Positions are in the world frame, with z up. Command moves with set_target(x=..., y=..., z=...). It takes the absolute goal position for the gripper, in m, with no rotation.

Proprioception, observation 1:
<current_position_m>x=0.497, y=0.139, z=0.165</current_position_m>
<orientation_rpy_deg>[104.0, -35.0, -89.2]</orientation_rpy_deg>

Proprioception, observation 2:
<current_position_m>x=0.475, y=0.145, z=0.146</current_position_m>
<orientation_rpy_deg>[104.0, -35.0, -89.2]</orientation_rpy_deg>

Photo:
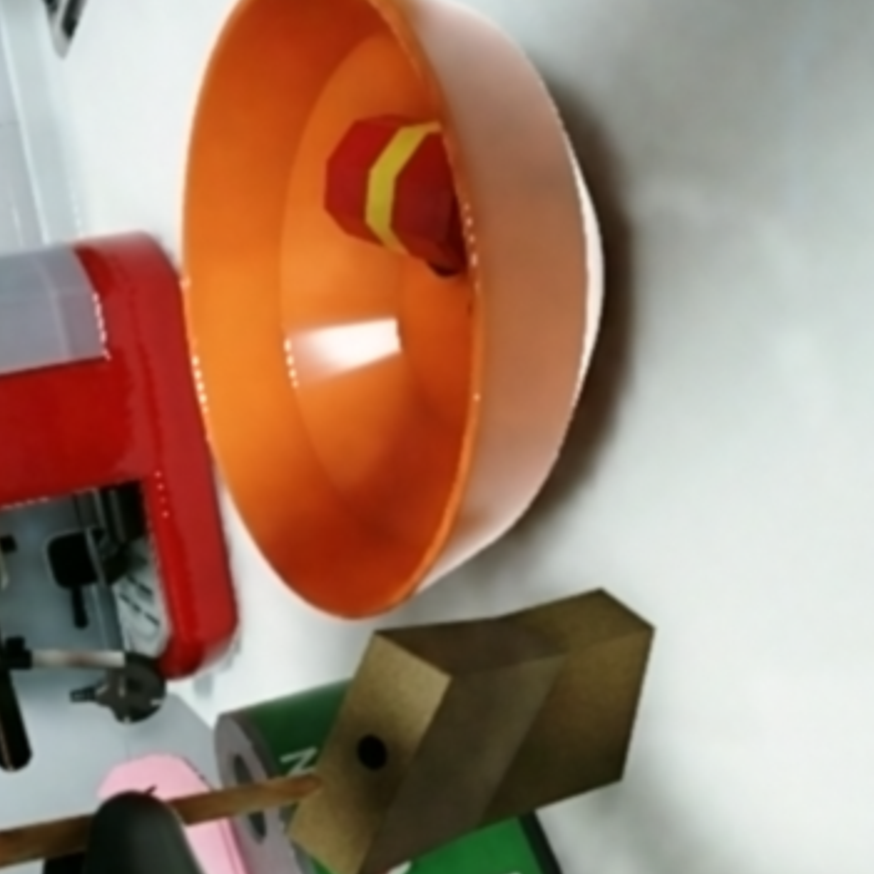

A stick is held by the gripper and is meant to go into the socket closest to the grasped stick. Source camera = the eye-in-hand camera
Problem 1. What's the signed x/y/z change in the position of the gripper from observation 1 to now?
x=-0.022, y=0.006, z=-0.019
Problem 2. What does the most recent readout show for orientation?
[104.0, -35.0, -89.2]
